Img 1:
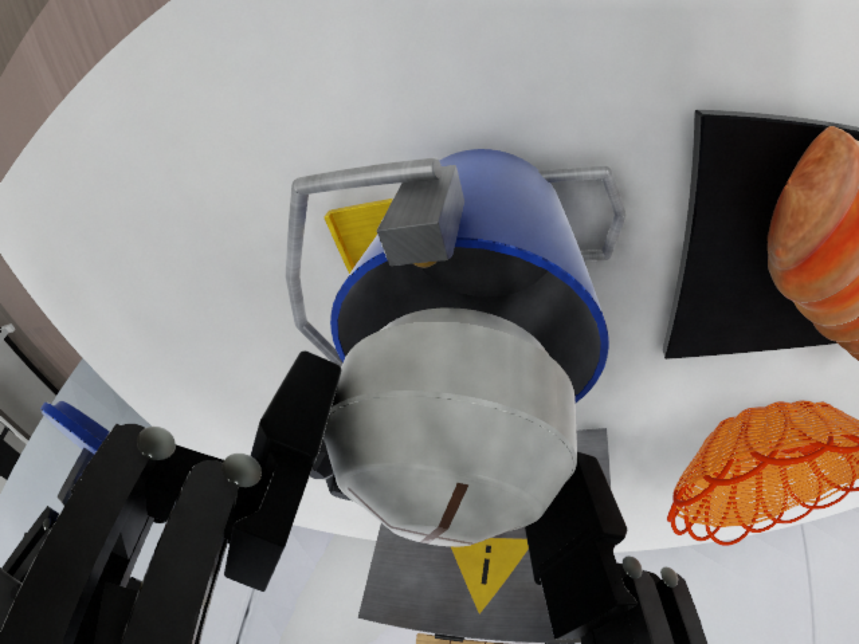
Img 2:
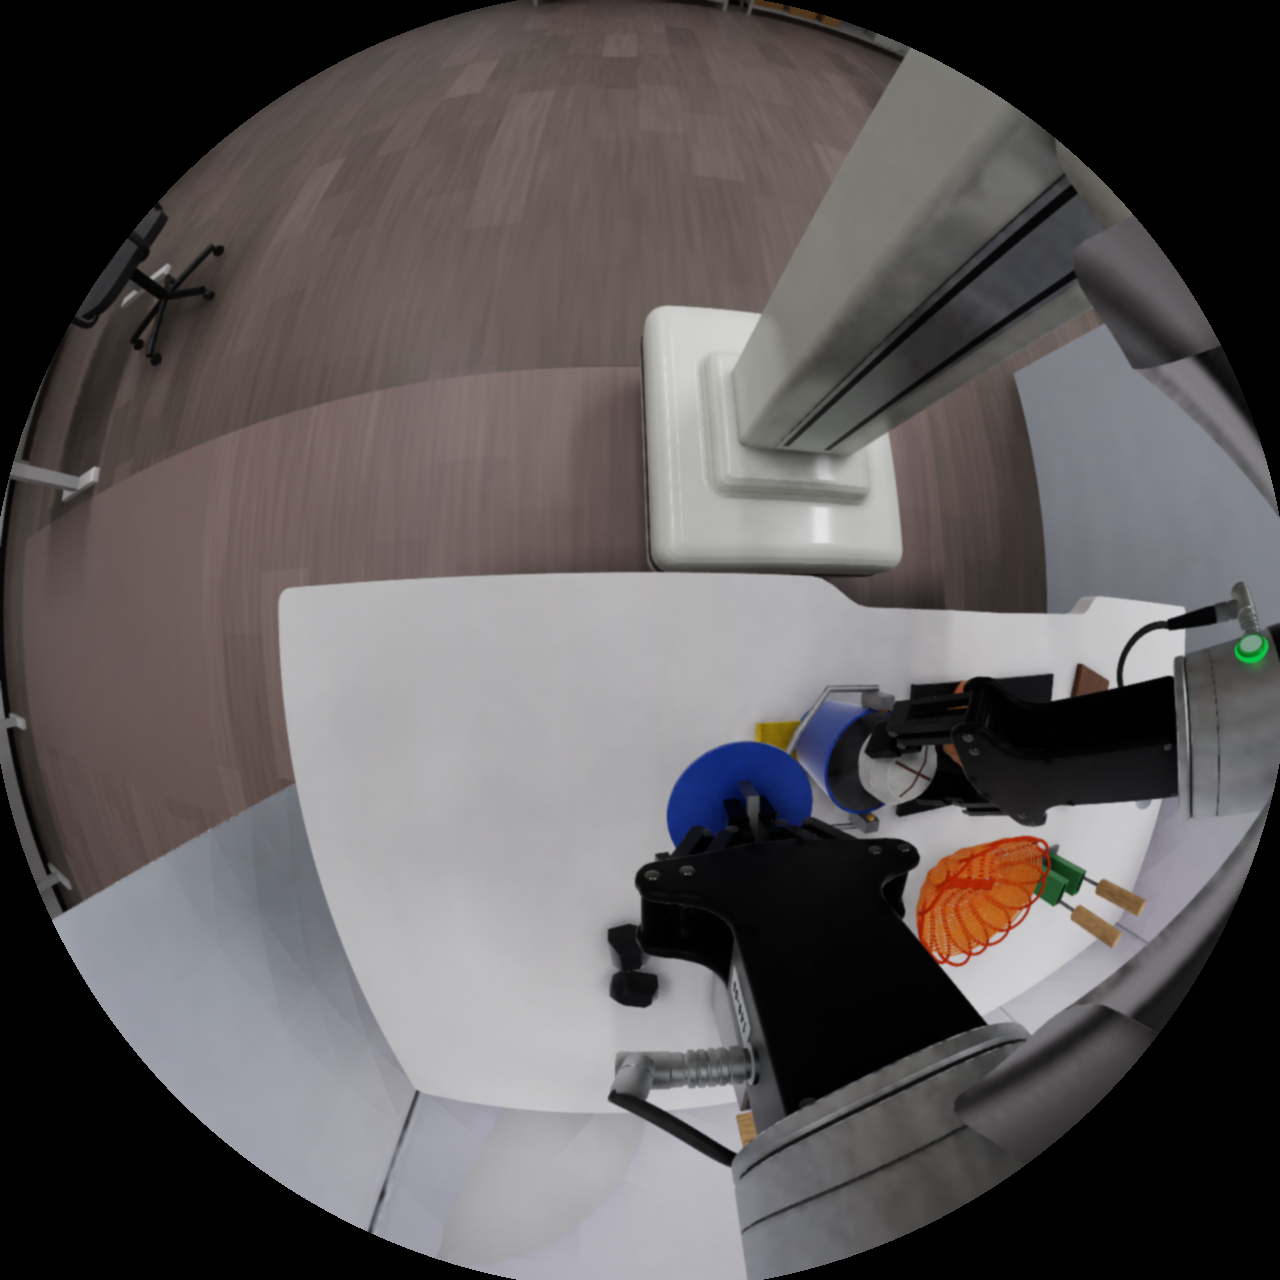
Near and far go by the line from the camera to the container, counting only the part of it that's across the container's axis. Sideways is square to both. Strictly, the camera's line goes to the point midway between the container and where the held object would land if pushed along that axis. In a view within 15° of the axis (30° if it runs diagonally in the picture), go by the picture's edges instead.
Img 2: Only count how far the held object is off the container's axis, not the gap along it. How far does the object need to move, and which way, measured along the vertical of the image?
7.4 mm toward the bottom
